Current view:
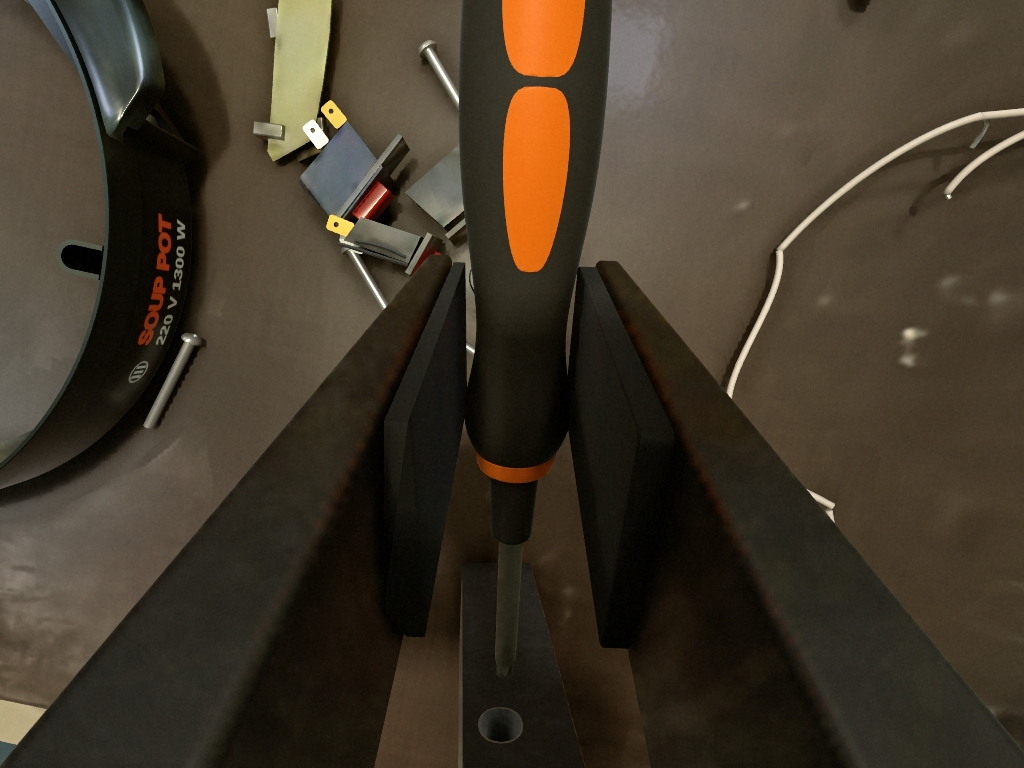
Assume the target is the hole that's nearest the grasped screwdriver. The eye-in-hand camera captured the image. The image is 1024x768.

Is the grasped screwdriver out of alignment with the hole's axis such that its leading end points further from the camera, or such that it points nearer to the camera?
further
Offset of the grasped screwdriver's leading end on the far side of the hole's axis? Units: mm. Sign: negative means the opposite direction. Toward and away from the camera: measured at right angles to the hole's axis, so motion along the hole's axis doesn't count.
-0.1
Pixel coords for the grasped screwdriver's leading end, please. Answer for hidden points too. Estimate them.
[504, 680]
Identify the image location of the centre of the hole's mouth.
[500, 724]
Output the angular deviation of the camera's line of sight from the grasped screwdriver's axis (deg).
35
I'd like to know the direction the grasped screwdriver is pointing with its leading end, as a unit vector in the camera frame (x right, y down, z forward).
[-0.04, 0.91, 0.42]
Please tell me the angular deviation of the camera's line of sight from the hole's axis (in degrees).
48
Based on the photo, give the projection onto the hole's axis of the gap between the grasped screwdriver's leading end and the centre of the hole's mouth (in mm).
12.3
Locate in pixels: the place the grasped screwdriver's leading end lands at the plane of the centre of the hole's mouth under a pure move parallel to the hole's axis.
[502, 724]
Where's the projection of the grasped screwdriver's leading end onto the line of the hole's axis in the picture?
[502, 679]
